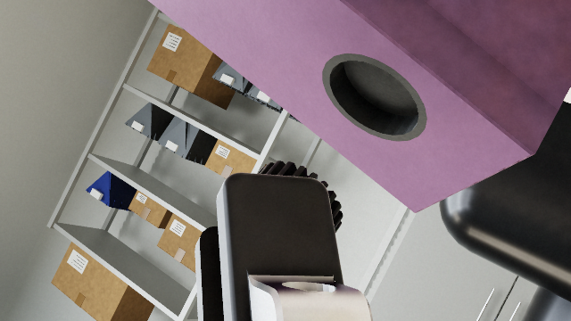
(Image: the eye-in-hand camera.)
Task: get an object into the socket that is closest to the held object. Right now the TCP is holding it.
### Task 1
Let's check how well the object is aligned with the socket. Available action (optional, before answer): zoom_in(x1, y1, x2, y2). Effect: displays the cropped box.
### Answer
zoom_in(250, 30, 500, 280)
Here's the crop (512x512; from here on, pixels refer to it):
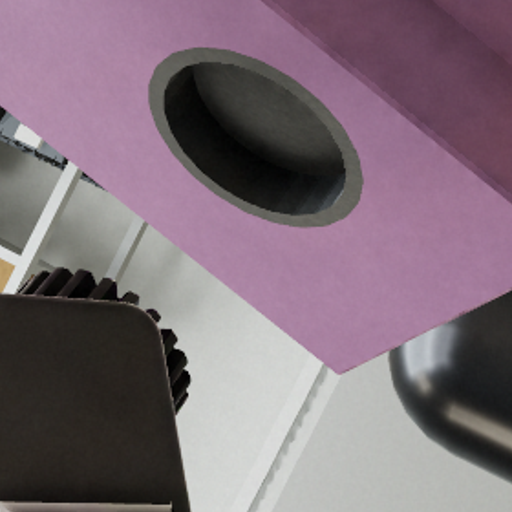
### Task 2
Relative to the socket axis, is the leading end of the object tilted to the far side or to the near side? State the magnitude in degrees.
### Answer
Far side, 12.9°
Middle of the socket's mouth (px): (251, 141)
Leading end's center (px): (103, 343)
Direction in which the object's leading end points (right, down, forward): [0.50, -0.61, 0.62]
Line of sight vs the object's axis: 53.7°
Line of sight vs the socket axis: 55.7°
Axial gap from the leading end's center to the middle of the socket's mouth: 33 mm
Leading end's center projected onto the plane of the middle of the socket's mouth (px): (250, 141)
